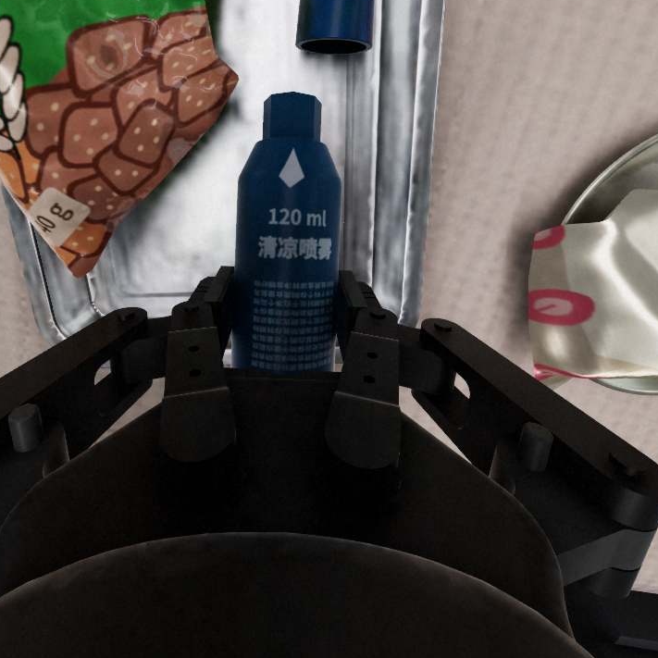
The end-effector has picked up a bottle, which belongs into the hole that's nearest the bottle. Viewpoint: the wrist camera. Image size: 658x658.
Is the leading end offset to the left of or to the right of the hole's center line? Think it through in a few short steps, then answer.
Leading end at [292, 102], hole at [333, 47]
Gap along the axis ≈ 20.4 mm
Pushed straight in, it lands at [295, 47]
Its miss has a component of 38.0 px to the left
Scale that way ≈ 2.59 px/mm
Offset = 38.0 / 2.59 = 14.7 mm
Final answer: left
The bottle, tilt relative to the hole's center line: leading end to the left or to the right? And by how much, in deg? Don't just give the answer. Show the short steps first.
Leading end at [292, 102]
50 mm back along its center line: [288, 225]
If it were straight, that would be at [287, 221]
The difference has a component of 2.3 px to the right
At about 2.34 px/mm, that's 2.3 / 2.34 = 1.0 mm
Its back end leans asin(1.0 / 50) = 1° that way, so its leading end points to the left
Final answer: 1 deg left
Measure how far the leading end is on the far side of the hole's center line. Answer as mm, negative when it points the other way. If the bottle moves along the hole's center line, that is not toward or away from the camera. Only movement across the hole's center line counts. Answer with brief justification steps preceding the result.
Leading end at [292, 102], hole at [333, 47]
Gap along the axis ≈ 20.4 mm
Pushed straight in, it lands at [295, 47]
Its miss has a component of 1.4 px further from the camera
Scale that way ≈ 0.57 px/mm
Offset = 1.4 / 0.57 = 2.5 mm
Final answer: 2.5
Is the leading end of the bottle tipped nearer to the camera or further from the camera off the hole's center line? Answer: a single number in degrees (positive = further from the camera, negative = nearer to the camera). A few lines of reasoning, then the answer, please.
If it were straight, the bottle would be seen about 86° from end-on
It's seen about 70° from end-on
Its back end leans 86 - 70 = 16° nearer to the camera, so its leading end points further from the camera
Final answer: 16
